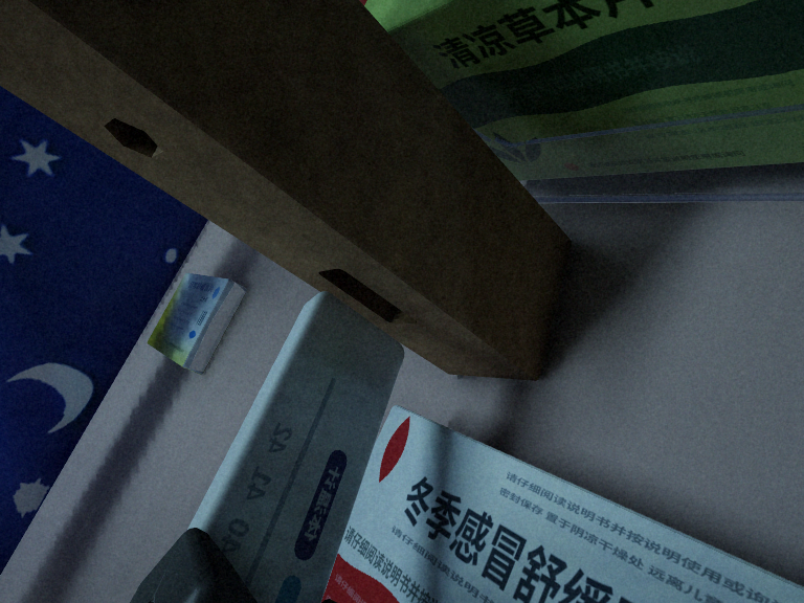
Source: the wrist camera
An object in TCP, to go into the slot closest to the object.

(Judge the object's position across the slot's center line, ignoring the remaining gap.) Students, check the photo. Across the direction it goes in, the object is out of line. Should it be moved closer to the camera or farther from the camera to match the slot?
Closer

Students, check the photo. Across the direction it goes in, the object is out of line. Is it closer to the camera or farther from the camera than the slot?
Farther

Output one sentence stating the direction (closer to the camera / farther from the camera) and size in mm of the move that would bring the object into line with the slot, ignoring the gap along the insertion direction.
Move it 3.6 mm closer to the camera.

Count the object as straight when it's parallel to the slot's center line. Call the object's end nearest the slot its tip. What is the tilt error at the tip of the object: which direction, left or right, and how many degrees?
Right, 2°

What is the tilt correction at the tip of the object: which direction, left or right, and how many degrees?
Left, 2°

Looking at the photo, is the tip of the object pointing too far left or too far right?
It's pointing too far right.

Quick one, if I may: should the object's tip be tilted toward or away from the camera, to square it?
Toward

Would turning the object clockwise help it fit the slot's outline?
Yes.
